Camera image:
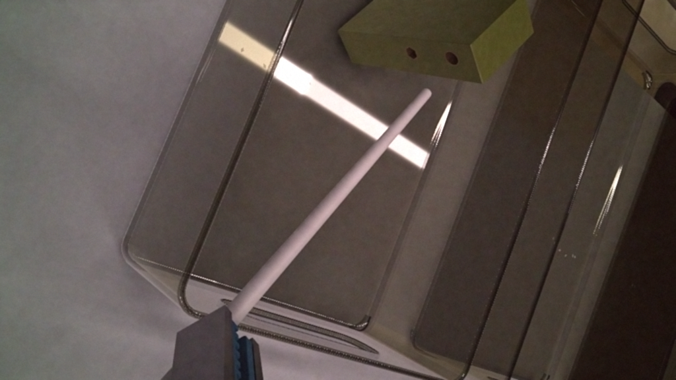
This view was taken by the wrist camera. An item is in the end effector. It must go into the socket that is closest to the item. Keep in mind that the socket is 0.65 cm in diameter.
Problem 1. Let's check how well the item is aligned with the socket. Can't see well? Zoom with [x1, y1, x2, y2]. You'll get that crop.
[370, 20, 500, 150]
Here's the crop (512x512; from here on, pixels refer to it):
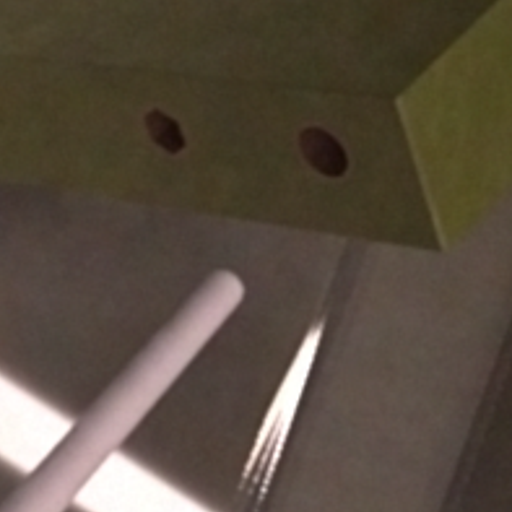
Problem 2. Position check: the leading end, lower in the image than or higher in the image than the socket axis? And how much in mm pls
lower, 3.0 mm
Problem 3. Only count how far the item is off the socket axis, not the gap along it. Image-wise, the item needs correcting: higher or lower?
Higher
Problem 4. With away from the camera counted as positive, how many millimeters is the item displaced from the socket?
-2.0 mm
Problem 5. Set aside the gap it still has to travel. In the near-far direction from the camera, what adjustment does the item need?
Move it farther from the camera.
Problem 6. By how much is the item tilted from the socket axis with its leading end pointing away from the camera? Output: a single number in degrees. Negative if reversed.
9
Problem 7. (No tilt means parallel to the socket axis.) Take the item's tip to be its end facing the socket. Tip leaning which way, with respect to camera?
Away from the camera.
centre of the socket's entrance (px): x=323, y=152
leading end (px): x=229, y=282
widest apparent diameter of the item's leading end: 41 px
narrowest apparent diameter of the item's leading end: 28 px
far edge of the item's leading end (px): x=219, y=291
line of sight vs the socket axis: 54°
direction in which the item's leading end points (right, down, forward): [0.57, -0.65, 0.50]
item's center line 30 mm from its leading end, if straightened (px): x=43, y=462
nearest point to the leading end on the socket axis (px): x=202, y=268
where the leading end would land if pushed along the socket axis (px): x=350, y=164
